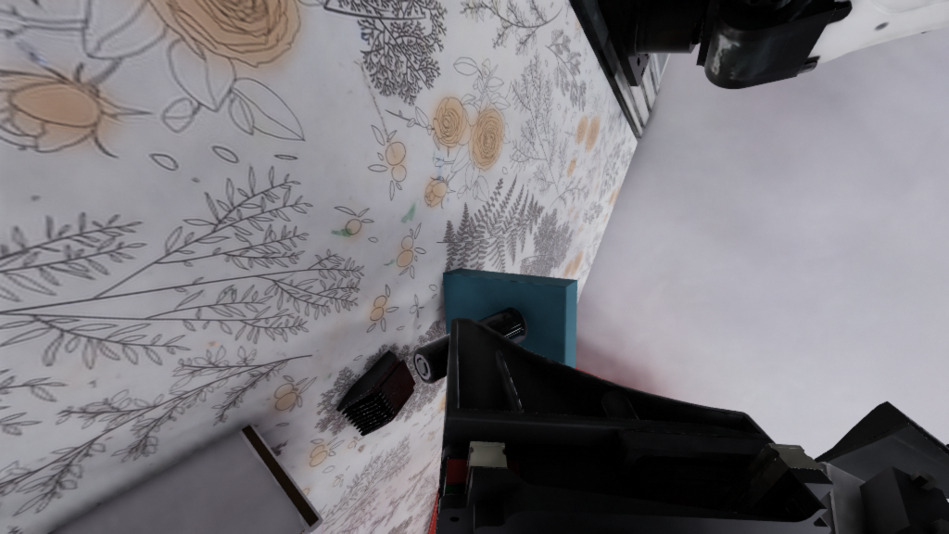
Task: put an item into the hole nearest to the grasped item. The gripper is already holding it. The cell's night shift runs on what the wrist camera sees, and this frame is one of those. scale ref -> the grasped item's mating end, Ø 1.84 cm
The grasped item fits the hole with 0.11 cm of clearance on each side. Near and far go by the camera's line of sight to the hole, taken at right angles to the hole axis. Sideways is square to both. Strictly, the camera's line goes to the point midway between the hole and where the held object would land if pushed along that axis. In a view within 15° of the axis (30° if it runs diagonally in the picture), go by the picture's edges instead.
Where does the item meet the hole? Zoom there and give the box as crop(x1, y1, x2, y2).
crop(430, 250, 590, 410)
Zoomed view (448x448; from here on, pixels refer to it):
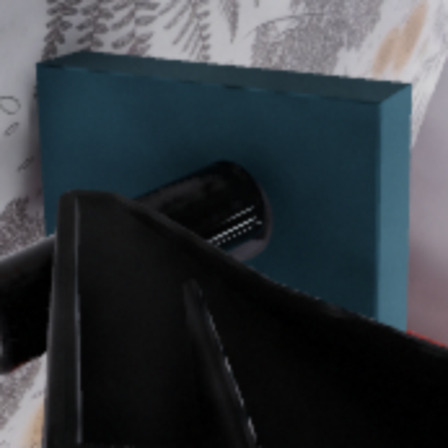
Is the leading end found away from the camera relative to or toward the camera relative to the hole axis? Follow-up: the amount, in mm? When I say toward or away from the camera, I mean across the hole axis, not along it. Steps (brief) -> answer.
Leading end at [235, 198], hole at [227, 212]
Gap along the axis ≈ 3.9 mm
Pushed straight in, it lands at [243, 193]
Its miss has a component of 24.4 px toward the camera
Scale that way ≈ 3.66 px/mm
Offset = 24.4 / 3.66 = 6.7 mm
Answer: toward, 6.7 mm
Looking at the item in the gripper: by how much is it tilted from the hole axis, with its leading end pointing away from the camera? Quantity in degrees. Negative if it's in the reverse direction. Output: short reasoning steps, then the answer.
Leading end at [235, 198]
50 mm back along its center line: [54, 288]
If it were straight, that would be at [99, 287]
The difference has a component of 45.8 px away from the camera
At about 3.96 px/mm, that's 45.8 / 3.96 = 11.6 mm
Its rear end leans asin(11.6 / 50) = 13° that way, so its leading end points toward the camera
Answer: -13
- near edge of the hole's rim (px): [259, 191]
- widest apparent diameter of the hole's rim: 93 px
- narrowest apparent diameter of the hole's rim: 73 px
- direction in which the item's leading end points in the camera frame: [0.75, -0.22, 0.63]
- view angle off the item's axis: 48 deg
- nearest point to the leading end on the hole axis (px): [218, 217]
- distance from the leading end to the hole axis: 6.8 mm
